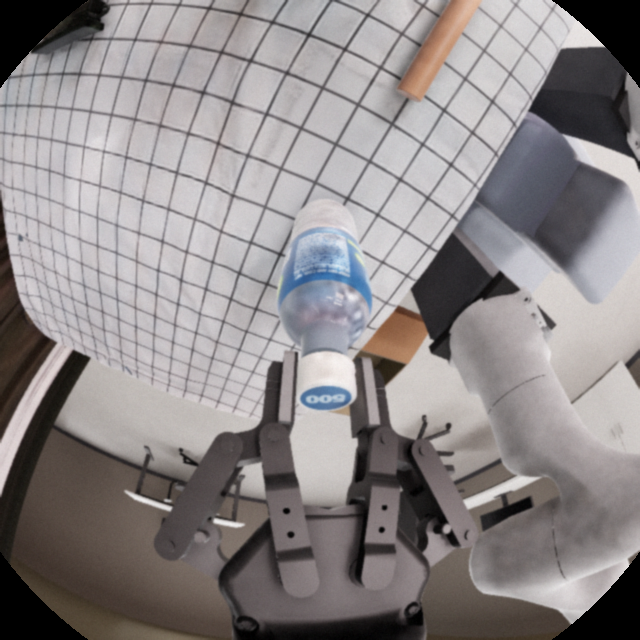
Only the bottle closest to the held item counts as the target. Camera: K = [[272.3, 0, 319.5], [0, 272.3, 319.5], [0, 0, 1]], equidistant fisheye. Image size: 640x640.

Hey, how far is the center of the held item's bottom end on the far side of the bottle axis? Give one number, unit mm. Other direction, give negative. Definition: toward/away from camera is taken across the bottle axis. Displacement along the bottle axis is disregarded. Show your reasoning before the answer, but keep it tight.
Leading end at (324, 369), bottle at (324, 363)
Gap along the axis ≈ 3.7 mm
Pushed straight on, it lands at (324, 364)
Its miss has a component of 0.5 px to the far side
Scale that way ≈ 1.21 px/mm
Offset = 0.5 / 1.21 = 0.4 mm
=> 0.4

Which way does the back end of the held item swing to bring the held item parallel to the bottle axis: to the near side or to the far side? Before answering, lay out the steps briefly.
If it were straight, the held item would be seen about 52° from end-on
It's seen about 56° from end-on
Its back end leans 56 - 52 = 4° to the far side, so its leading end points to the near side
=> Near side
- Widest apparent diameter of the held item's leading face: 60 px
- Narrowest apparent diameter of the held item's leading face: 34 px
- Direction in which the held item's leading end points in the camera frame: [-0.03, -0.71, 0.70]
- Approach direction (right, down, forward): [0.01, -0.66, 0.75]
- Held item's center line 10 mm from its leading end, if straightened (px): (324, 385)
